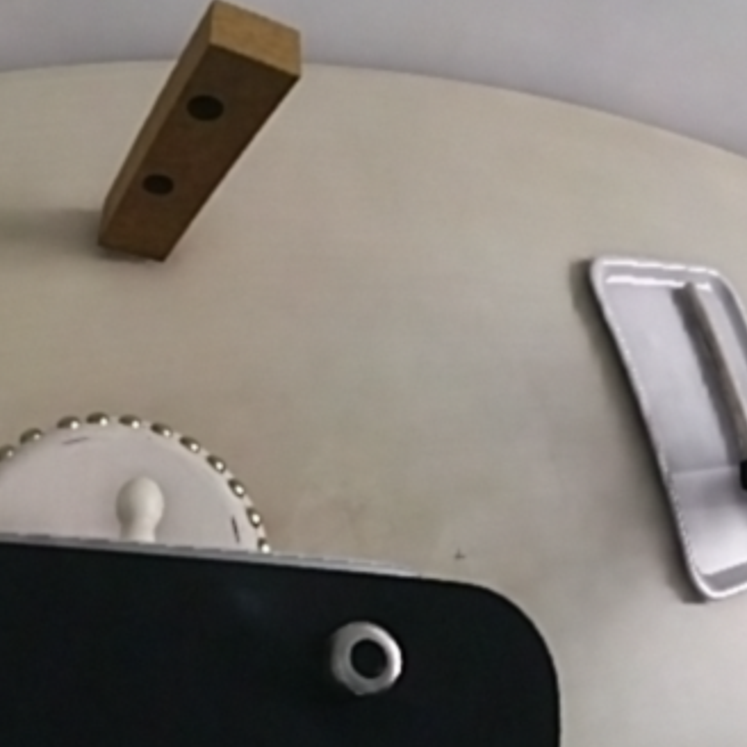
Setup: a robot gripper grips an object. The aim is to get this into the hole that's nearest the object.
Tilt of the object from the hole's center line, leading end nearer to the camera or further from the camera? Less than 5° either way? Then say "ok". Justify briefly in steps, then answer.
If it were straight, the object would be seen about 72° from end-on
It's seen about 60° from end-on
Its back end leans 72 - 60 = 12° nearer to the camera, so its leading end points further from the camera
Answer: further
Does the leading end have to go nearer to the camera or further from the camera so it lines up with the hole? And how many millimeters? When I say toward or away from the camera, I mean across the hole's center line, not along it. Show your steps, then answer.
Leading end at [141, 479], hole at [205, 108]
Gap along the axis ≈ 178.5 mm
Pushed straight in, it lands at [183, 96]
Its miss has a component of 9.8 px nearer to the camera
Scale that way ≈ 1.6 px/mm
Offset = 9.8 / 1.6 = 6.1 mm
Answer: further, 6.1 mm
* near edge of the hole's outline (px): [206, 95]
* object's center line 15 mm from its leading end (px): [137, 521]
